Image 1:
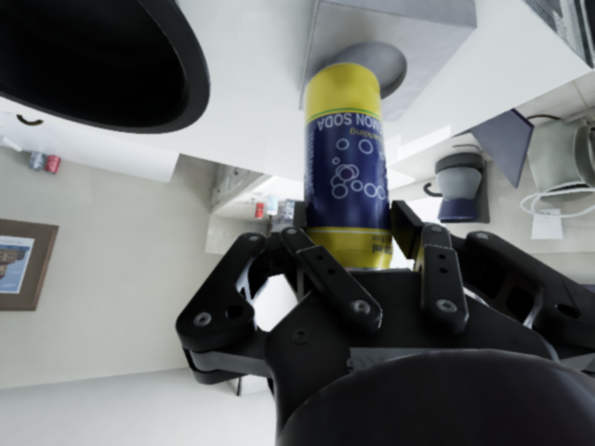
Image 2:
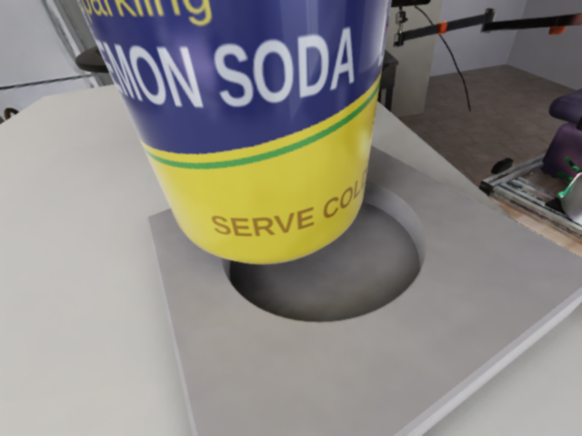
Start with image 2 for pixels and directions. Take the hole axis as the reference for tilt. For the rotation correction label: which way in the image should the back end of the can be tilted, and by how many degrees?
Left, 4°
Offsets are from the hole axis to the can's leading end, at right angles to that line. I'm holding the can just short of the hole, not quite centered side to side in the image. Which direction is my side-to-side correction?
Rightward.
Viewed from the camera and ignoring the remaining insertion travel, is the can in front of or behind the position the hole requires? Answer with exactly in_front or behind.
behind
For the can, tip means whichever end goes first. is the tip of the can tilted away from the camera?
yes
